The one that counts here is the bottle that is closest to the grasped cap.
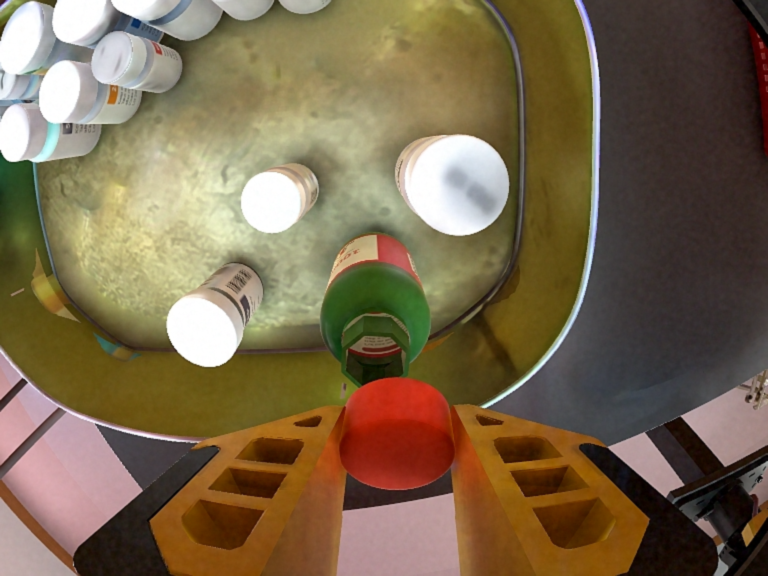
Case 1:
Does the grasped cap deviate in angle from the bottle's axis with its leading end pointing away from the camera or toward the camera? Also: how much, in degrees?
5 degrees toward
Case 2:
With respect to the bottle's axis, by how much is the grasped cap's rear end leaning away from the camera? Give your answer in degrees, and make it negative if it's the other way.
5
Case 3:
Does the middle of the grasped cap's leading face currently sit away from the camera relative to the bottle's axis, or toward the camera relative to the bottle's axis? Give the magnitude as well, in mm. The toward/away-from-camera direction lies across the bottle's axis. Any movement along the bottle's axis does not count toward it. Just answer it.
3 mm away
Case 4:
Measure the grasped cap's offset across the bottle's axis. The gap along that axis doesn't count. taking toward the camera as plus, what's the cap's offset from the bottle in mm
-3 mm
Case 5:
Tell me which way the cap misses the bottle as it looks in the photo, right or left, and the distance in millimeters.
Right, 5 millimeters
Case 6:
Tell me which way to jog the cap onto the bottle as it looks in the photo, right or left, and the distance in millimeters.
Left, 5 millimeters
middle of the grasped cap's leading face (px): (396, 416)
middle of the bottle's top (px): (375, 362)
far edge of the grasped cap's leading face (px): (398, 449)
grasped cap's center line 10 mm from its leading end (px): (396, 445)
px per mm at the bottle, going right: 3.3
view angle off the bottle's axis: 32 degrees
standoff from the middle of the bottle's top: 22 mm
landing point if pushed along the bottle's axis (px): (392, 370)
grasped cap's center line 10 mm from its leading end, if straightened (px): (399, 442)
